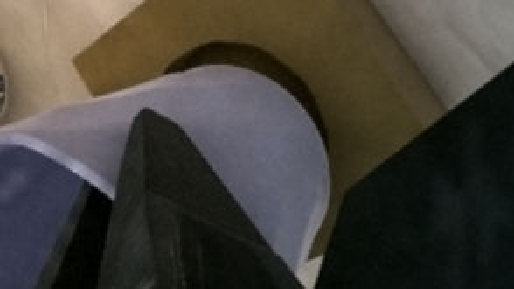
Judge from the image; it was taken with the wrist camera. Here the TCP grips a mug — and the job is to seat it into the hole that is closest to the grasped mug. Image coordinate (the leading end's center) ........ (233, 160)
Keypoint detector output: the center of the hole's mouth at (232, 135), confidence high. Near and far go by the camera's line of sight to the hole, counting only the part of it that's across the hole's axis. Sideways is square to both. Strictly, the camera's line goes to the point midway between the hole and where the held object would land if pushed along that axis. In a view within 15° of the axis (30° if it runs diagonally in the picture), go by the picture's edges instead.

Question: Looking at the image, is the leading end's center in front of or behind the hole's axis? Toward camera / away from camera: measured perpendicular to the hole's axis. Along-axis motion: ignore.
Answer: in front
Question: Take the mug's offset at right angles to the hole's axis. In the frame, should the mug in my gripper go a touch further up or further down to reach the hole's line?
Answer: up
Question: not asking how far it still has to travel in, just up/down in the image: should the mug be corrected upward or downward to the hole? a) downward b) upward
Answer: b
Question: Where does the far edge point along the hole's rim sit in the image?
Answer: (175, 186)
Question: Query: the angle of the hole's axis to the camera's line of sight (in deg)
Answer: 31.3
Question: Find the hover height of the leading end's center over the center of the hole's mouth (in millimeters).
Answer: 16.8
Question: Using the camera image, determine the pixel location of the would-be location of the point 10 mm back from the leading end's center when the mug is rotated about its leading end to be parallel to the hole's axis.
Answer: (221, 172)
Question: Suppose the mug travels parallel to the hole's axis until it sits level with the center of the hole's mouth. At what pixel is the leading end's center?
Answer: (251, 144)
